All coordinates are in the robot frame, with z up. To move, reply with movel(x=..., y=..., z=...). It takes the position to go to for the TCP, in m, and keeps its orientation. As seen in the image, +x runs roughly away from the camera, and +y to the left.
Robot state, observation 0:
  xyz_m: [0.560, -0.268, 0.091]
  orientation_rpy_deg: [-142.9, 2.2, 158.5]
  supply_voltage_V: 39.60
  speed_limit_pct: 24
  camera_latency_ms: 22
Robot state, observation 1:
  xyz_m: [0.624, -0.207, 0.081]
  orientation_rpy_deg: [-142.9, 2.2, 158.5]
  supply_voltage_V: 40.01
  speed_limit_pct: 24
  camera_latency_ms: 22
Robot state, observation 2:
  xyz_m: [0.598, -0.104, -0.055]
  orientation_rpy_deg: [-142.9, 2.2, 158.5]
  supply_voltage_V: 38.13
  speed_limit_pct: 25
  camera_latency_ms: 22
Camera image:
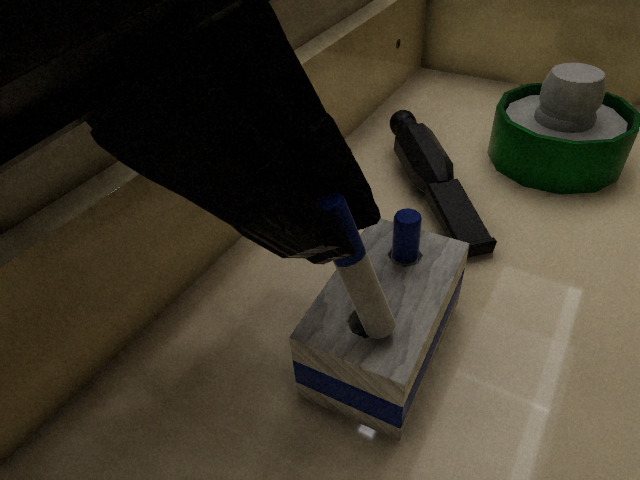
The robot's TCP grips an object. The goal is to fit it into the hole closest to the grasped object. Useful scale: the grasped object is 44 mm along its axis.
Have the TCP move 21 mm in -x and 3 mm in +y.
movel(x=0.577, y=-0.101, z=-0.055)
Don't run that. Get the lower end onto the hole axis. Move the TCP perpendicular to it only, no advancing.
movel(x=0.602, y=-0.100, z=-0.055)
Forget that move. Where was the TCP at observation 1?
[0.624, -0.207, 0.081]
